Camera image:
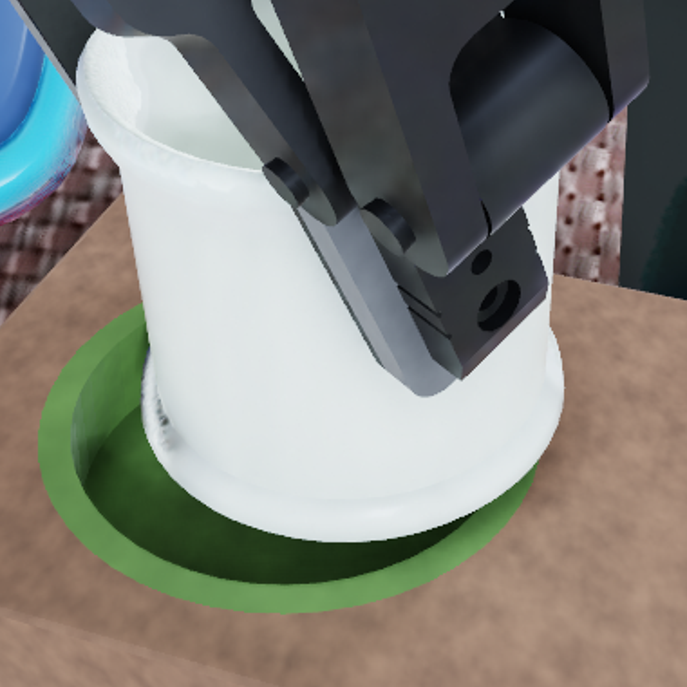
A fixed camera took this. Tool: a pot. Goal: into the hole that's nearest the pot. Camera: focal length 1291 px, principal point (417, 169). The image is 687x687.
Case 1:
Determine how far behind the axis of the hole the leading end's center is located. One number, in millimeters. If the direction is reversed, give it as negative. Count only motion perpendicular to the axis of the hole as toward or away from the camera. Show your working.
Leading end at (353, 384), hole at (293, 412)
Gap along the axis ≈ 2.7 mm
Pushed straight in, it lands at (353, 397)
Its miss has a component of 13.8 px away from the viewer
Scale that way ≈ 4.38 px/mm
Offset = 13.8 / 4.38 = 3.2 mm
Answer: +3.2
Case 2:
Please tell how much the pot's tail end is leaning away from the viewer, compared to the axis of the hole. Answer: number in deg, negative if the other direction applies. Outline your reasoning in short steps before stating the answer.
If it were straight, the pot would be seen about 49° from end-on
It's seen about 47° from end-on
Its tail end leans 49 - 47 = 2° toward the viewer, so its leading end points away from the viewer
Answer: -2
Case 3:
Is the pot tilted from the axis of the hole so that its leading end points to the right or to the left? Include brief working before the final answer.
Leading end at (353, 384)
10 mm back along its center line: (351, 336)
If it were straight, that would be at (354, 334)
The difference has a component of 3.4 px to the left
At about 6.59 px/mm, that's 3.4 / 6.59 = 0.5 mm
Its tail end leans asin(0.5 / 10) = 3° that way, so its leading end points to the right
Answer: Right
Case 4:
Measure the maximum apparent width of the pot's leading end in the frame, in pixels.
416 px
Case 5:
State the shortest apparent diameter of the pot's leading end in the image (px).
289 px
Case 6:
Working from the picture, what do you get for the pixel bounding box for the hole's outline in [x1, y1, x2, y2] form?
[71, 282, 509, 585]
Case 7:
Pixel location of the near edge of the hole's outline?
(288, 586)
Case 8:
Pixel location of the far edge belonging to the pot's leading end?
(350, 257)
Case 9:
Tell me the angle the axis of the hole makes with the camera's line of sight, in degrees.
47 degrees
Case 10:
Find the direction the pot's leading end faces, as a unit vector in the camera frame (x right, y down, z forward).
[0.01, 0.83, 0.56]
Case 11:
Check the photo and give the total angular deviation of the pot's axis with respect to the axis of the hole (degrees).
4 degrees
